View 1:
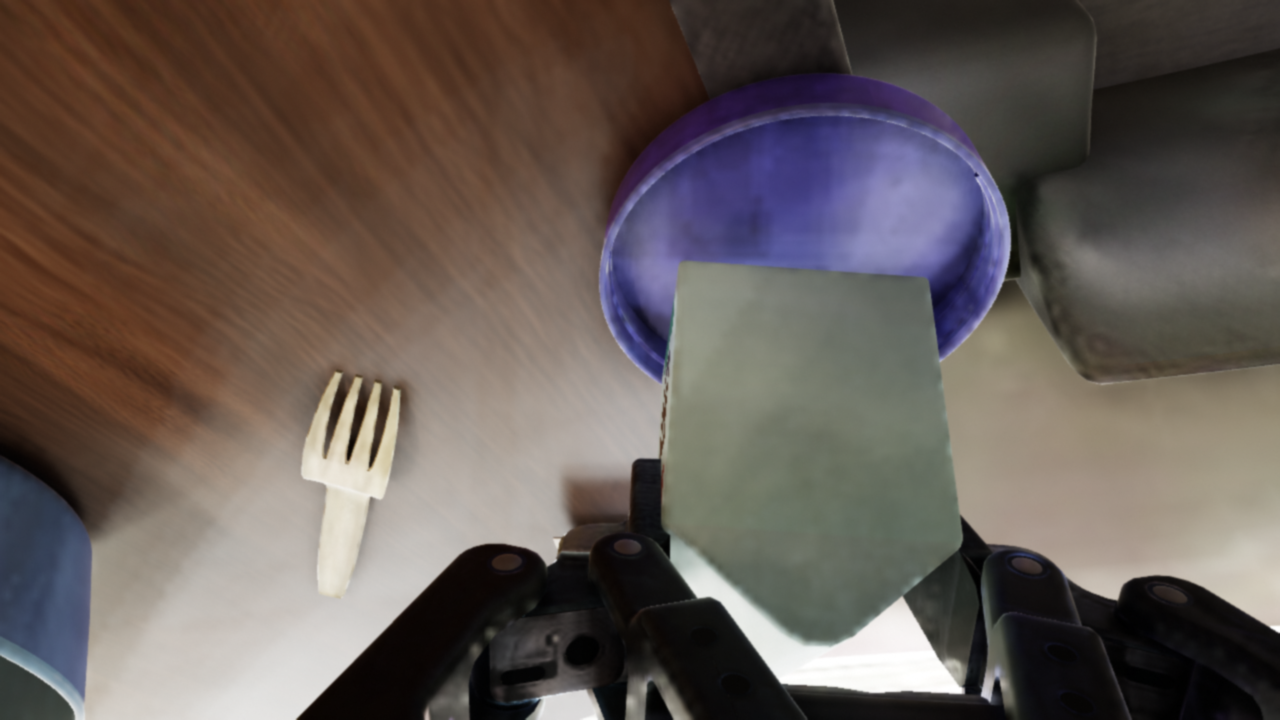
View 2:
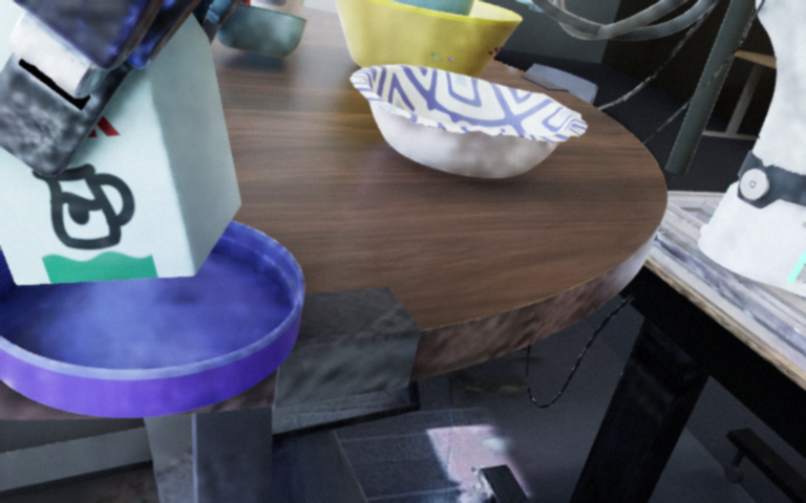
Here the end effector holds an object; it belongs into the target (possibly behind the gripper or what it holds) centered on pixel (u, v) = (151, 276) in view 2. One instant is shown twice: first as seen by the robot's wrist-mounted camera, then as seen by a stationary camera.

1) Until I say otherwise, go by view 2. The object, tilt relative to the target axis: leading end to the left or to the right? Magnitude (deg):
13 degrees right
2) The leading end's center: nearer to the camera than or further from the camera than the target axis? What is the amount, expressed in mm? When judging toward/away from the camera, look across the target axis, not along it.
5.6 mm further
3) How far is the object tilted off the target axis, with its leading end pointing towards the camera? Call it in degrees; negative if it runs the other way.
6
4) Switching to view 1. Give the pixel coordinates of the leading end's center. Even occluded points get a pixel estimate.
[779, 330]
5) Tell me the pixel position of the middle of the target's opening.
[797, 289]
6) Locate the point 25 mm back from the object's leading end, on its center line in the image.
[782, 430]
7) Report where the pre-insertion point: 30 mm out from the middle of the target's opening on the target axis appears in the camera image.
[812, 386]
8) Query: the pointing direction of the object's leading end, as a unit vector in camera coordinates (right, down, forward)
[0.06, -0.88, 0.48]
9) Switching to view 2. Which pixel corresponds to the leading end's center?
[141, 241]
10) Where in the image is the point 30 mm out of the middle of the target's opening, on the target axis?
[151, 186]
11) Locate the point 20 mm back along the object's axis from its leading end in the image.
[123, 179]
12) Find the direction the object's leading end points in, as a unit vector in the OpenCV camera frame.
[0.08, 0.89, 0.44]
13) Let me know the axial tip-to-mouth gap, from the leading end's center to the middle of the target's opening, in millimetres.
9.1
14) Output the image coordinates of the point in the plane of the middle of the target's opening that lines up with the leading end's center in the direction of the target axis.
[141, 267]
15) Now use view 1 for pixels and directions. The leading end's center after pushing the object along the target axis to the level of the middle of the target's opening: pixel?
[776, 303]
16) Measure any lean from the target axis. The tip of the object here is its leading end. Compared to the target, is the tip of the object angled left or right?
Right.
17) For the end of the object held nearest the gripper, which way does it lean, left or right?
left
